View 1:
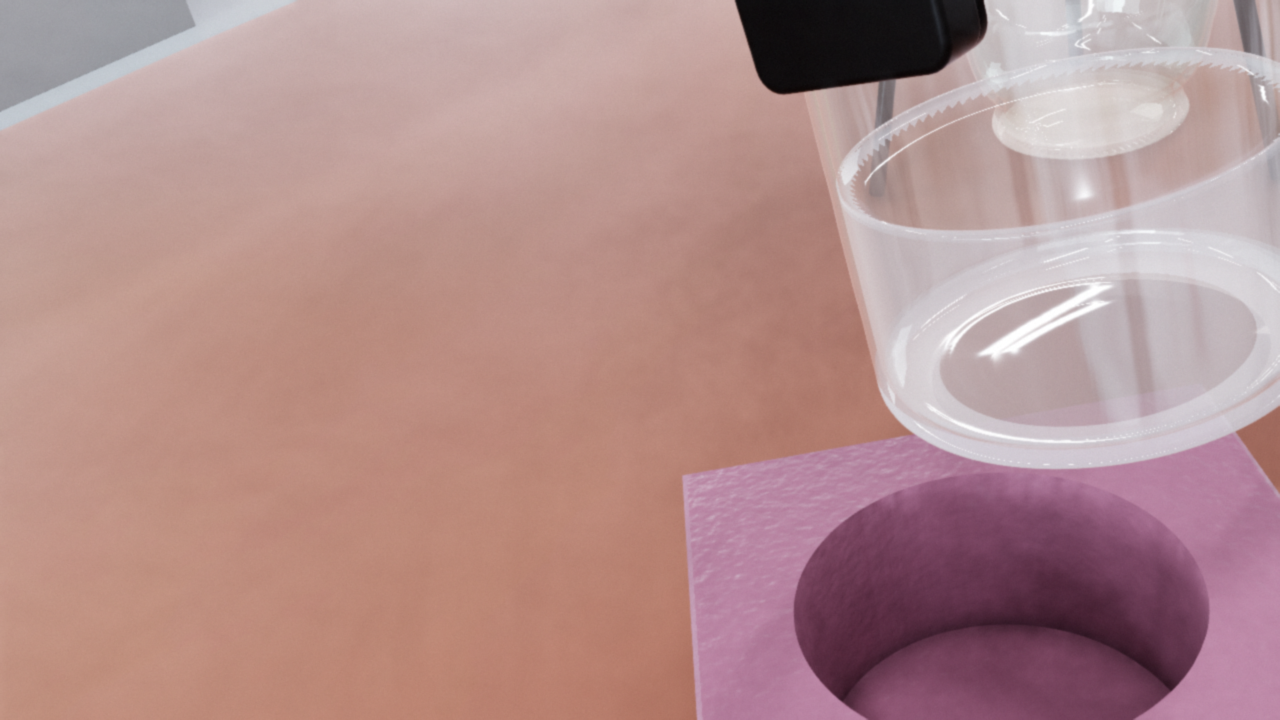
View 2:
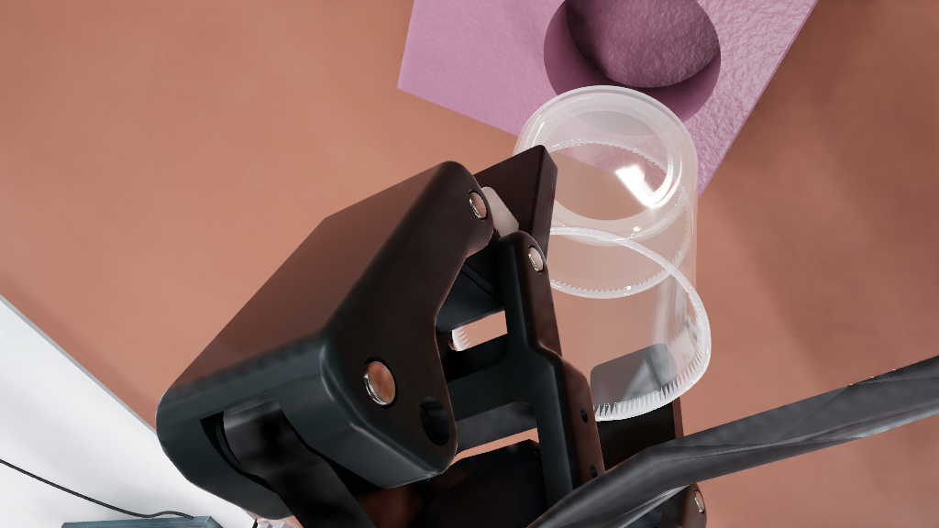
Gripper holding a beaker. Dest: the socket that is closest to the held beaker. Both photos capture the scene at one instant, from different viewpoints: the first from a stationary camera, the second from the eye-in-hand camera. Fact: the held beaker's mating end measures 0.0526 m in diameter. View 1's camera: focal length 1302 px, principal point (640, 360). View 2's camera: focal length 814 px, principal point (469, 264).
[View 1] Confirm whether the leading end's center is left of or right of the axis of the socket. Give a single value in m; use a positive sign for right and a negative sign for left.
+0.0144
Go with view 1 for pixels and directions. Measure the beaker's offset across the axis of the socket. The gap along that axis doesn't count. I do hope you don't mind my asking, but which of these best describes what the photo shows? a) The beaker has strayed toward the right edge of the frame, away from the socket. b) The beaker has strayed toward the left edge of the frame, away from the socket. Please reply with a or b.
a
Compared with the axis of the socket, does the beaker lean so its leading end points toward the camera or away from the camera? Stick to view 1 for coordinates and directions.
toward
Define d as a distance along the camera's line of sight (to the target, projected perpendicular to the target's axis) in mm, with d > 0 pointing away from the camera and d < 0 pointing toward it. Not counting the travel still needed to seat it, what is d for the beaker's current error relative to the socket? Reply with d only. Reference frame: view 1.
7.8
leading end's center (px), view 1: (1093, 355)
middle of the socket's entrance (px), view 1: (992, 594)
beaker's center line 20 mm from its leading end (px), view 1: (1068, 209)
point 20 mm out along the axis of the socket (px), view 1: (980, 476)
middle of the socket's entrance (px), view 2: (629, 60)
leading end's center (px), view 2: (604, 164)
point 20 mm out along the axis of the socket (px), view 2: (617, 94)
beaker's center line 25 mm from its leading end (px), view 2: (595, 214)
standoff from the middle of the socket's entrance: 0.0320 m
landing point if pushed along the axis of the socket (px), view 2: (624, 107)
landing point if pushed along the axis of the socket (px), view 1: (1101, 553)
